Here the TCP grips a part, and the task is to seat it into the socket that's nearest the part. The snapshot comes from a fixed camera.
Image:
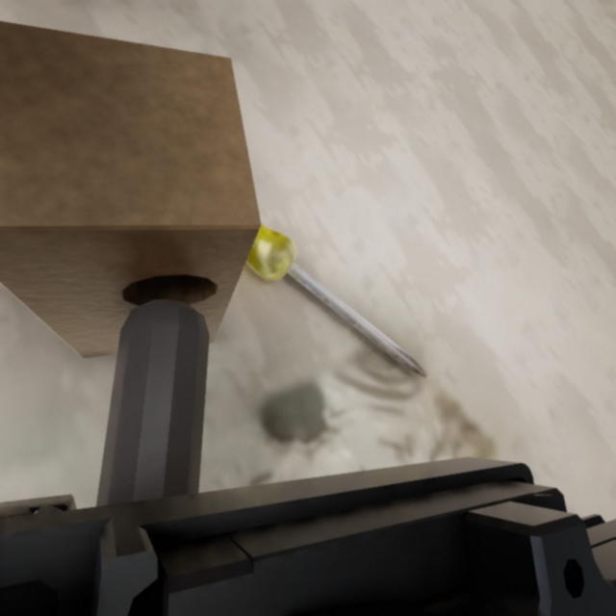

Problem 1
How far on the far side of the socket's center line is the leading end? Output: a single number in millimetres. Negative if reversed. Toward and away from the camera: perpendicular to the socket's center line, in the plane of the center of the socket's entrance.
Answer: 6.7
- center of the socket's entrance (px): x=171, y=292
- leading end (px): x=169, y=304
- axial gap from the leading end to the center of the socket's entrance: 1.2 mm
